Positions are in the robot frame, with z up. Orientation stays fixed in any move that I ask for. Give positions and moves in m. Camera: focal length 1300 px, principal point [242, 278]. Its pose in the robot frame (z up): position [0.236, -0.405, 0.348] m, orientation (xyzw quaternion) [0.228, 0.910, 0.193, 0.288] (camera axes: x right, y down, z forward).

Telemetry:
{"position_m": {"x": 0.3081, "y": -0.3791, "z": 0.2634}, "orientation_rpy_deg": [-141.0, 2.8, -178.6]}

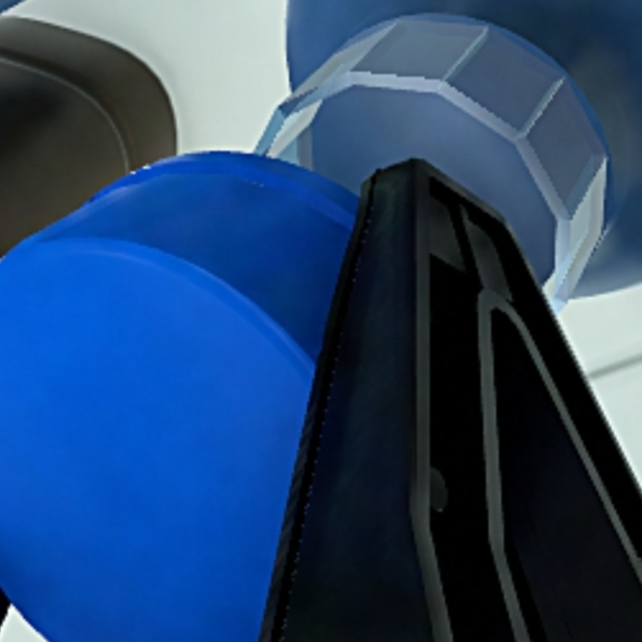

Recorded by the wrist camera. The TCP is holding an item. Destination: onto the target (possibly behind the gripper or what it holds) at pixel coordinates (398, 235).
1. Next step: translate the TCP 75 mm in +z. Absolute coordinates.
{"x": 0.3081, "y": -0.3791, "z": 0.3384}
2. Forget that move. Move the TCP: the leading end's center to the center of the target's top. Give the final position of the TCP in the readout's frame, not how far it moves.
{"x": 0.3056, "y": -0.3782, "z": 0.2337}
